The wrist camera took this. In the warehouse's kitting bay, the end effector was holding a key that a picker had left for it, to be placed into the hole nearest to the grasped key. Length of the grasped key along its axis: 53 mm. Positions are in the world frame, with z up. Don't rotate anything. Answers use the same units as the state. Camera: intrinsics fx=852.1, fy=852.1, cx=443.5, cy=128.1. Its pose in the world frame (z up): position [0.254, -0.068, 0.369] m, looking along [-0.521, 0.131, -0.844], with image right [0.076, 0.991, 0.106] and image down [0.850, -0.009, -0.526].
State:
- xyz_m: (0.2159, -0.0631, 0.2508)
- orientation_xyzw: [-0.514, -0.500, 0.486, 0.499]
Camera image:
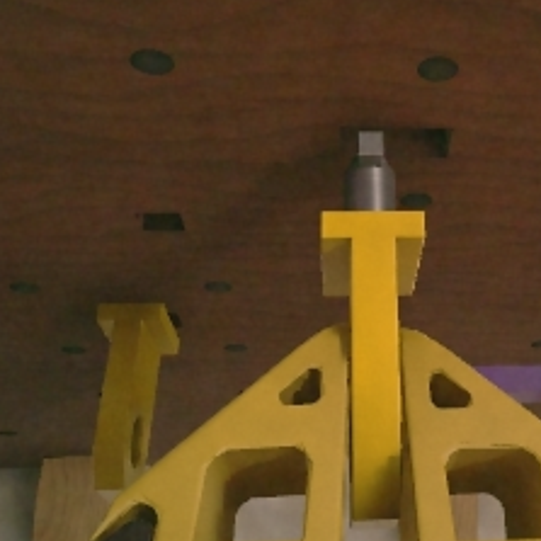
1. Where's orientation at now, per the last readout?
[-0.514, -0.500, 0.486, 0.499]

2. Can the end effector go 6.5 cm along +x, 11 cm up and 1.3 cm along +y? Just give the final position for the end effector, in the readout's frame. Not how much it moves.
(0.2809, -0.0501, 0.3608)

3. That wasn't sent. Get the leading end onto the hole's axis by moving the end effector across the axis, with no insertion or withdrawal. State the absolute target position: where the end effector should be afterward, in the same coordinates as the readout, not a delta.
(0.2161, -0.0587, 0.2477)
